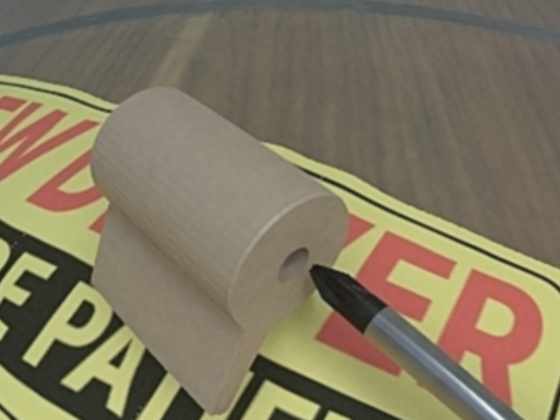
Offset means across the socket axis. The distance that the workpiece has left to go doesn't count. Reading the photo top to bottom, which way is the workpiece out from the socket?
Toward the top
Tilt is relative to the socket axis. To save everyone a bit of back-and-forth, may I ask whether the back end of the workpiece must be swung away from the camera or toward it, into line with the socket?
Toward
